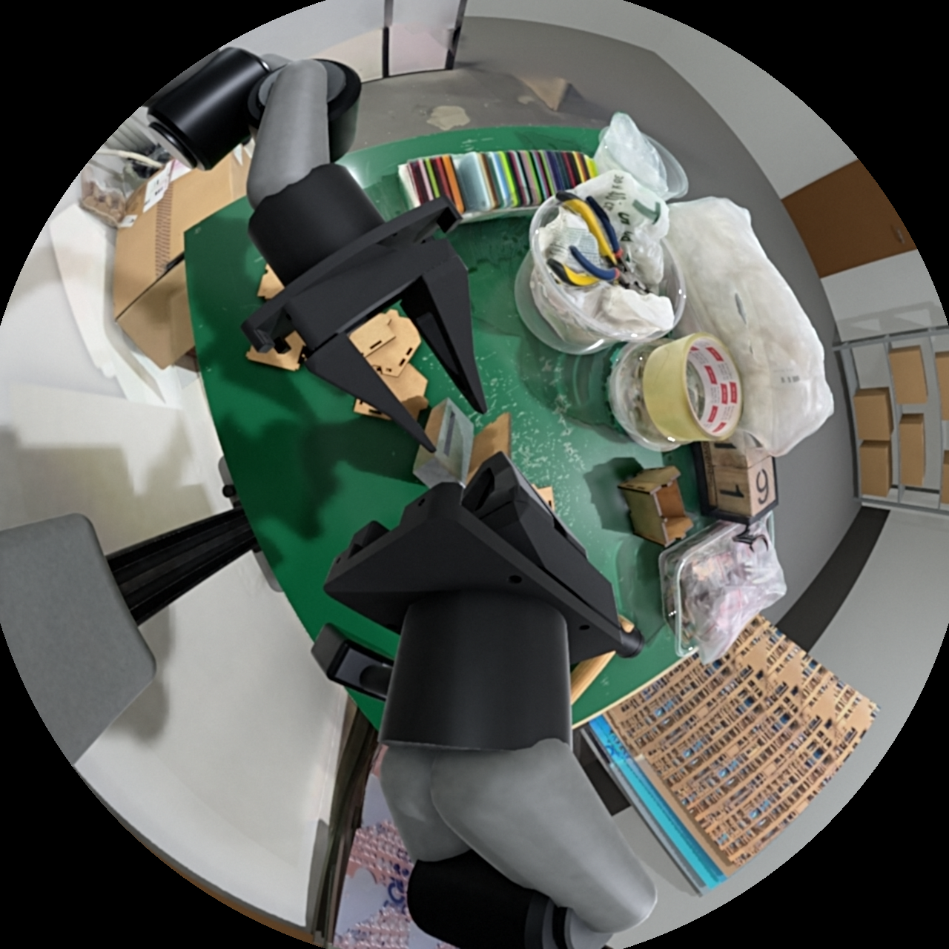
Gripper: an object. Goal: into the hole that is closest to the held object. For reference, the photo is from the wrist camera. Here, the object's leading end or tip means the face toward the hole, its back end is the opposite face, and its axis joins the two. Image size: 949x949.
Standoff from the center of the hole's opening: 6.5 mm
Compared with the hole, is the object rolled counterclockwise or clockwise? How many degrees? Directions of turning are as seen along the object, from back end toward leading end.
0°
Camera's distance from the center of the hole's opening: 23.2 cm
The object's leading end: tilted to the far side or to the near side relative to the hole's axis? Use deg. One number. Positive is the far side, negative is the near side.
7
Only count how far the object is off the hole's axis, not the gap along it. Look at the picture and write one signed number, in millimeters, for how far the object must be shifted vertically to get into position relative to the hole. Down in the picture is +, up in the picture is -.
-24.2 mm
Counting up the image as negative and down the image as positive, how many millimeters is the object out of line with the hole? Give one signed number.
+24.2 mm
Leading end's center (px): (471, 461)
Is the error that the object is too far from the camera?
No
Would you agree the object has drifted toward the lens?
Yes
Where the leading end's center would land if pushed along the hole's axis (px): (463, 467)
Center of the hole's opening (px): (450, 431)
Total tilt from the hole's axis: 7°
